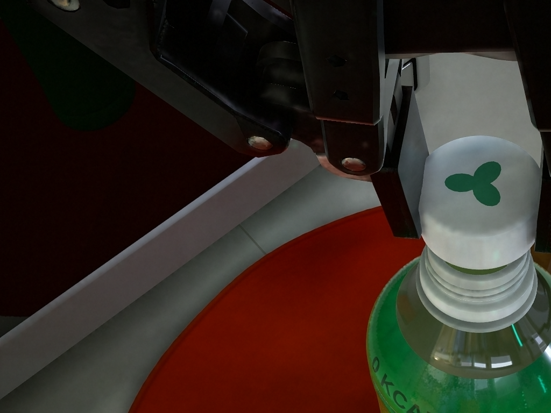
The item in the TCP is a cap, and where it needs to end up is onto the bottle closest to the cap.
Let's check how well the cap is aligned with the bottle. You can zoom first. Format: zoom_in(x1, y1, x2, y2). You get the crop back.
zoom_in(340, 140, 530, 330)
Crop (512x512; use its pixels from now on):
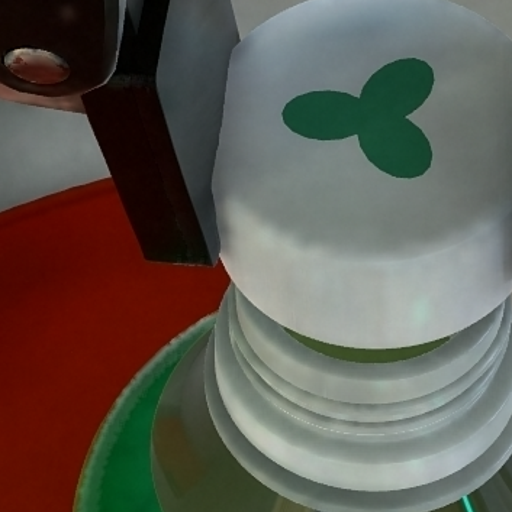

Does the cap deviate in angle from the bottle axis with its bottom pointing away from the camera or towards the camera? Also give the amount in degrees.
away, 5.5 degrees

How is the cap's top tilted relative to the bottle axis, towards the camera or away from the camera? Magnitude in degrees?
towards, 5.5 degrees

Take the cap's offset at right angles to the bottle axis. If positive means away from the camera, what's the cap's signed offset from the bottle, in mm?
+3.6 mm

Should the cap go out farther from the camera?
No

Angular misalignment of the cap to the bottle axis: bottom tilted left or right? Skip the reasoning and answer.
right

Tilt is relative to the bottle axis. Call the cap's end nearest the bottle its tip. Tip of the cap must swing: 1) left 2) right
1
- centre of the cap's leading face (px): (373, 212)
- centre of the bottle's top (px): (368, 269)
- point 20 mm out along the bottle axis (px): (373, 138)
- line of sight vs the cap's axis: 31.5 degrees
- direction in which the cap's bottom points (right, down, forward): [0.25, 0.54, 0.80]
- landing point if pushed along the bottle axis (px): (372, 239)
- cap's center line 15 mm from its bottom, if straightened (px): (377, 111)
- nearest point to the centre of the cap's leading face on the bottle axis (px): (369, 242)
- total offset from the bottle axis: 3.6 mm
